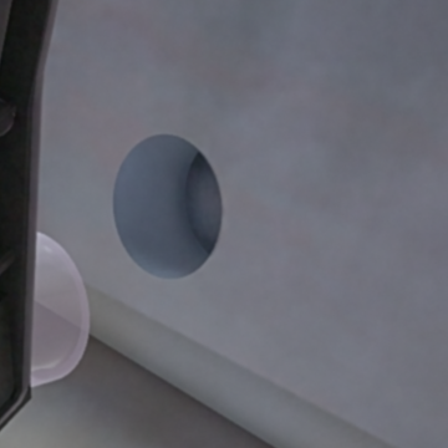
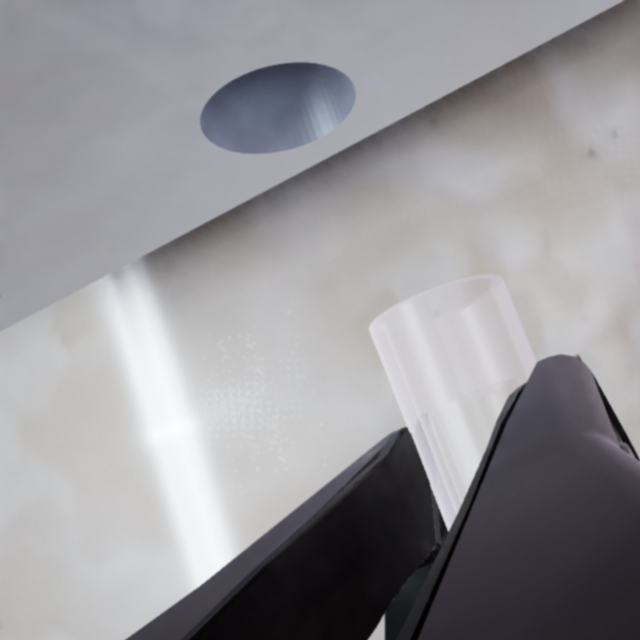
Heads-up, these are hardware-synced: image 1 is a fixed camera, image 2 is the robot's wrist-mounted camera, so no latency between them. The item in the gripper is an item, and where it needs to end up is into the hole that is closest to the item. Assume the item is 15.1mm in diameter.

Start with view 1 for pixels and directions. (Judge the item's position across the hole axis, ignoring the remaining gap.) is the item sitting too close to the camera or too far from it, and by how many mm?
too close to the camera, 3.7 mm
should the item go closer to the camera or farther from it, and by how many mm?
farther from the camera, 3.7 mm
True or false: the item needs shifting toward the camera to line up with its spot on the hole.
False
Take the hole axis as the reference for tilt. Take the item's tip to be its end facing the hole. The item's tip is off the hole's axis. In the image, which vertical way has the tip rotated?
Up
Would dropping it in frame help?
No
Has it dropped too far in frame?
Yes
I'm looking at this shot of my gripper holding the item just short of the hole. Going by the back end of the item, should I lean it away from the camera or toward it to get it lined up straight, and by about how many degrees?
Toward the camera, 2°
